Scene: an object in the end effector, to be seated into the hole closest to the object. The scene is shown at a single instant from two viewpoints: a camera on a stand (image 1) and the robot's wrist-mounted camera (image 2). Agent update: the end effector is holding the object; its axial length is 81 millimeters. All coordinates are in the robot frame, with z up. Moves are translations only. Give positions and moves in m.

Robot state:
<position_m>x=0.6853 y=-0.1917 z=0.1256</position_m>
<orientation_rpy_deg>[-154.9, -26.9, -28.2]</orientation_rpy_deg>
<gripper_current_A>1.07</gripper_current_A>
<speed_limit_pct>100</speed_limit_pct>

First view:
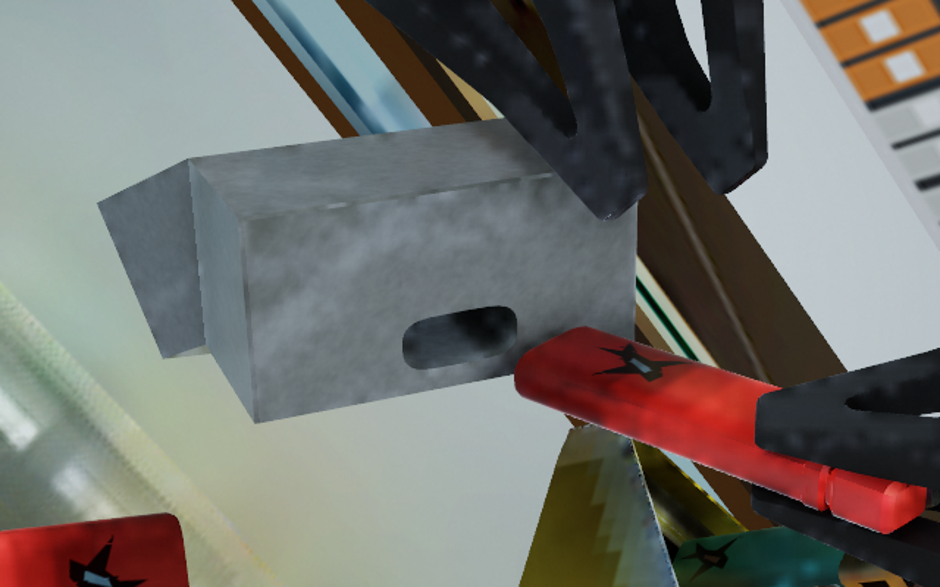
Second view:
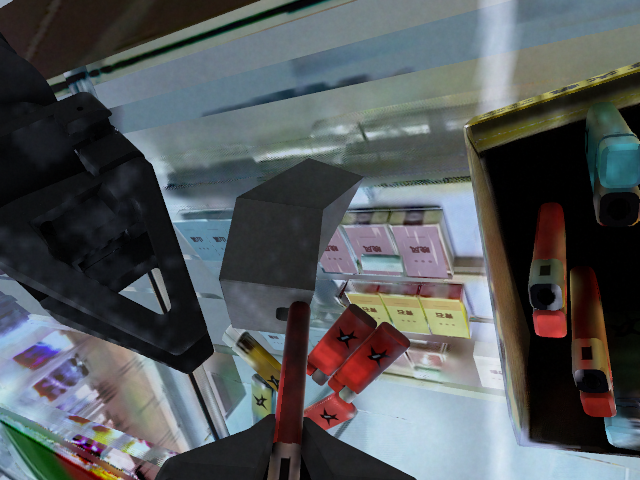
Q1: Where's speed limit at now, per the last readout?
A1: 100%
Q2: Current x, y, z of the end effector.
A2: x=0.6853 y=-0.1917 z=0.1256
